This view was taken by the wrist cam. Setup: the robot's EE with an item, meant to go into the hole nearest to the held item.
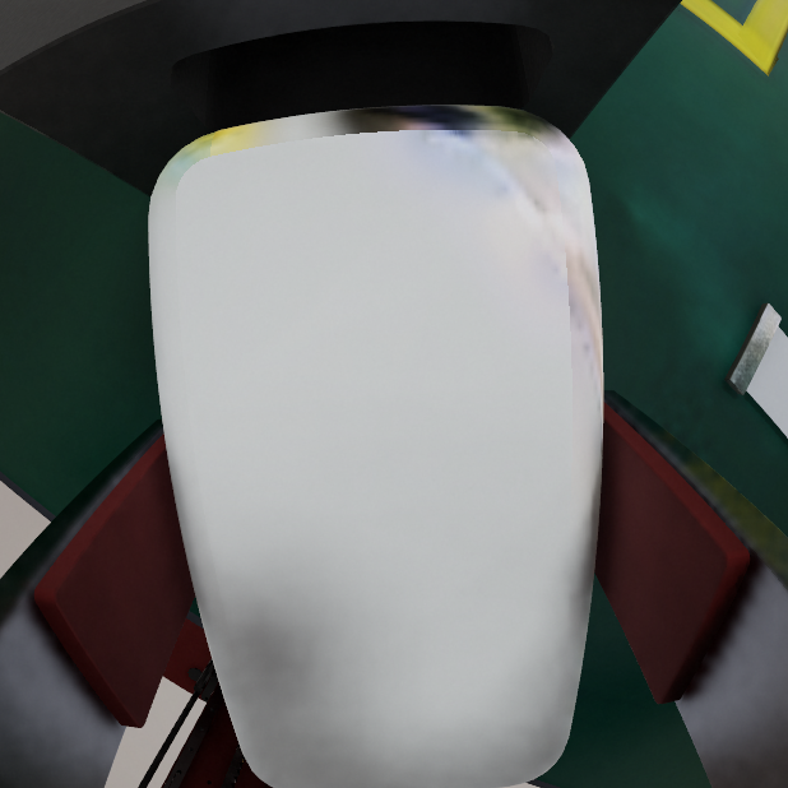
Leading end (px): [364, 137]
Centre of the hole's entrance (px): [361, 77]
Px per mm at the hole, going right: 5.7
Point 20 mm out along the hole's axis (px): [366, 168]
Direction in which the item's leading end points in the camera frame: [-0.07, -0.96, -0.27]
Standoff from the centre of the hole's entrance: 16.5 mm
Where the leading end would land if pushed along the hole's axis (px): [359, 61]
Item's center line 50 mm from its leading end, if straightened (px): [382, 443]
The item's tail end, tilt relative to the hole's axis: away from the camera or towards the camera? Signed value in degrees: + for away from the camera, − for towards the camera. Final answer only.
+1.3
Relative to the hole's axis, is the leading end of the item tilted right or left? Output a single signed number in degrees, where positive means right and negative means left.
-0.4
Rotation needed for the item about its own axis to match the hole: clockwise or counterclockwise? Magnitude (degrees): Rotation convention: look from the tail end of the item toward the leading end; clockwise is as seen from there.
Counterclockwise, 0.8°
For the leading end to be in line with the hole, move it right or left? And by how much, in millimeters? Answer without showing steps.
Right, 0.1 mm
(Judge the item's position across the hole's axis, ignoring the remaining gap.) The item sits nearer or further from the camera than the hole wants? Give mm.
Nearer, 5.3 mm.
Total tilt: 1.4°
